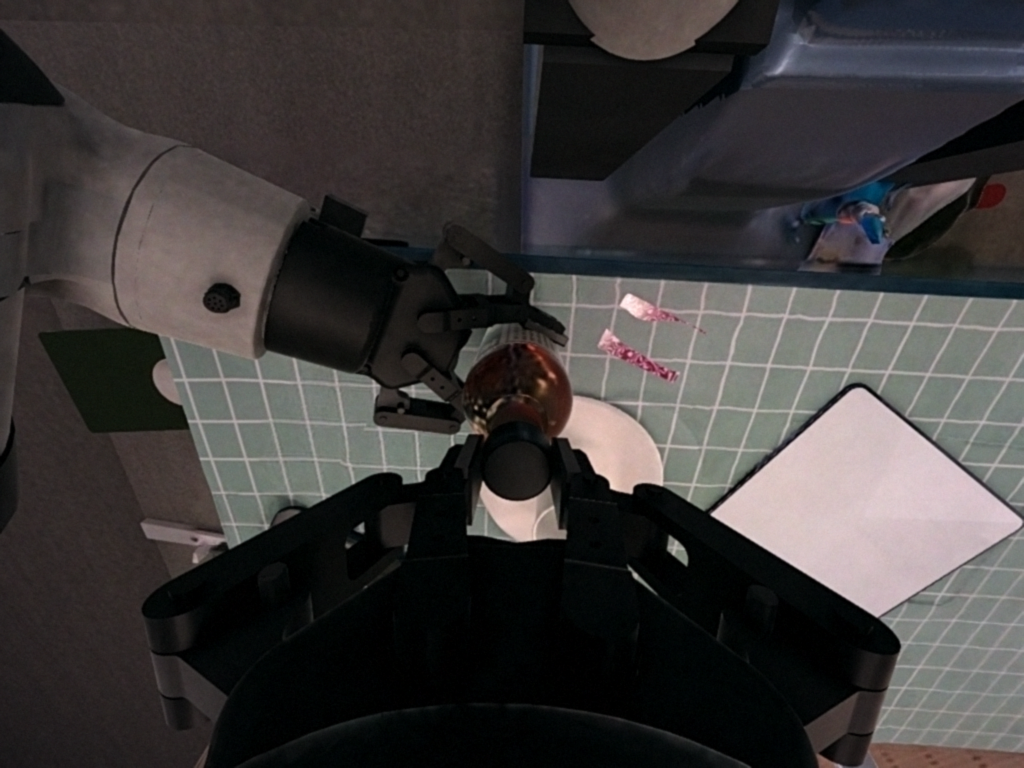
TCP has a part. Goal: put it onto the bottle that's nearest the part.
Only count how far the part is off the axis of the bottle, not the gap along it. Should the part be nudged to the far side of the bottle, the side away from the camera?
No
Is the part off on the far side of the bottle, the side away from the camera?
Yes
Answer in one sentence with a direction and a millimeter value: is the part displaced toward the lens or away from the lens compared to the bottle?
It is displaced 4.9 mm away from the lens.
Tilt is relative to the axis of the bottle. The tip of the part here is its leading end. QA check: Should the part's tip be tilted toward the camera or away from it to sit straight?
The tip should be tilted 3.5° toward the camera.
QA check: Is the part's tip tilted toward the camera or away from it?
The tip is tilted 3.5° away from the camera.
